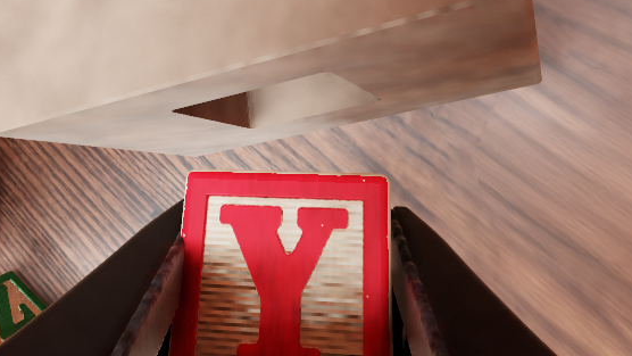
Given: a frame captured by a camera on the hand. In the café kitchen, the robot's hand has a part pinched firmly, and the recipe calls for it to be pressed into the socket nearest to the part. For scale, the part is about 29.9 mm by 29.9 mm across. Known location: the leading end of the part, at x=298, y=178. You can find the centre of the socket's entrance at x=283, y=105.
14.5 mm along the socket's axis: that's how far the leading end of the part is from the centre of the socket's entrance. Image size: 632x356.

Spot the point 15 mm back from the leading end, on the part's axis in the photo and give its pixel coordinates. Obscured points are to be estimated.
x=295, y=275

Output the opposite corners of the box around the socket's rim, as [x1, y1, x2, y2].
[168, 70, 382, 129]

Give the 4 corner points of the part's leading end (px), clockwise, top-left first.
x=184, y=167, x=390, y=173, x=386, y=186, x=233, y=181

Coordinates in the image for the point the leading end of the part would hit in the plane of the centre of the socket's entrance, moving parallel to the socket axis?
x=287, y=94

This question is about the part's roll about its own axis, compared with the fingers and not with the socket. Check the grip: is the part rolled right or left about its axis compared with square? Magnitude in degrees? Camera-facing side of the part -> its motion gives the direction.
6° left

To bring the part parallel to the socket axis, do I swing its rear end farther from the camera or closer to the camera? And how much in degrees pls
1° closer

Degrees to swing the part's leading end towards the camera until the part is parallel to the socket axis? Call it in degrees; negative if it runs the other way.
-1

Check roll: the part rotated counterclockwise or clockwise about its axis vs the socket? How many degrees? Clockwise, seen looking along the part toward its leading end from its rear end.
17° clockwise

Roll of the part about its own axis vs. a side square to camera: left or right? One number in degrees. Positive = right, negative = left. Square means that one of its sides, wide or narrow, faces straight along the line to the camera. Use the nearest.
-8

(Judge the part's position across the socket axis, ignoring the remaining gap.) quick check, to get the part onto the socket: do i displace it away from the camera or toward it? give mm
away from the camera, 8.3 mm

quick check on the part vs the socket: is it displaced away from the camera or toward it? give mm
toward the camera, 8.3 mm

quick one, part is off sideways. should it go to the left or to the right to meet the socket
to the left

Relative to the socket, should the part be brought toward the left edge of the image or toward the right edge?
It should be brought toward the left edge.

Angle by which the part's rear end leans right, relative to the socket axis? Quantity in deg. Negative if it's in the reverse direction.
-10

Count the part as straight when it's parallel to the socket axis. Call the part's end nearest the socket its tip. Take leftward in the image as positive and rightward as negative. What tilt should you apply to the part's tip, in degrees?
10°
